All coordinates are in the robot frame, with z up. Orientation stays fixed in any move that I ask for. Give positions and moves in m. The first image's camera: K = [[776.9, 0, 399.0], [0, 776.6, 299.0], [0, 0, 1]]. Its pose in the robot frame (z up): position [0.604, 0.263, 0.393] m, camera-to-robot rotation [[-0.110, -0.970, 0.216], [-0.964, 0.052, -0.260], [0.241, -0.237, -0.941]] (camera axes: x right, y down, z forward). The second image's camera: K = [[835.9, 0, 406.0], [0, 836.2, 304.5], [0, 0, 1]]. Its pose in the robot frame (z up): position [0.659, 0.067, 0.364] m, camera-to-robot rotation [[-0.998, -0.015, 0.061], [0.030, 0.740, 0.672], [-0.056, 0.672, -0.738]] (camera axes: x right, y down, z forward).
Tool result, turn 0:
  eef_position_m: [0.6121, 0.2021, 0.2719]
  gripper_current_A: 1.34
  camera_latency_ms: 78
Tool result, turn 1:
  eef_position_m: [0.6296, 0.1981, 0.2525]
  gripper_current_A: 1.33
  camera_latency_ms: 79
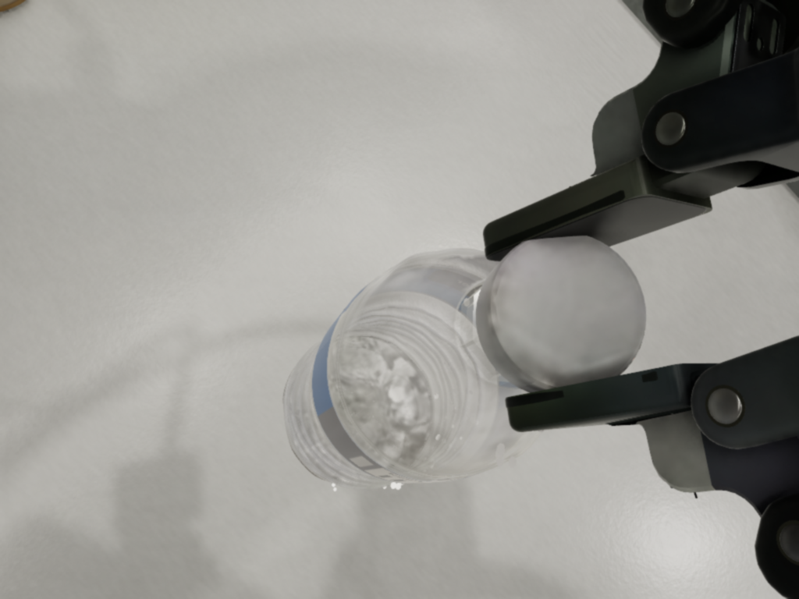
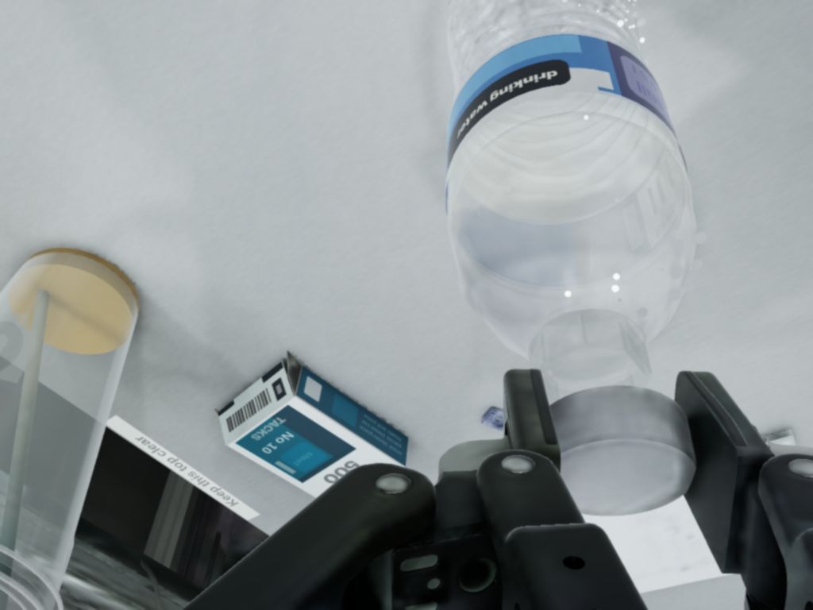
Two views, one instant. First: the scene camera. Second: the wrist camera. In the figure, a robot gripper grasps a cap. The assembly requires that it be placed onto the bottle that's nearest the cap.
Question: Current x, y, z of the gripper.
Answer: [0.6296, 0.1981, 0.2525]
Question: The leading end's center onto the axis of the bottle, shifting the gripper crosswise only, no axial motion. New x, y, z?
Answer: [0.6317, 0.1979, 0.2525]
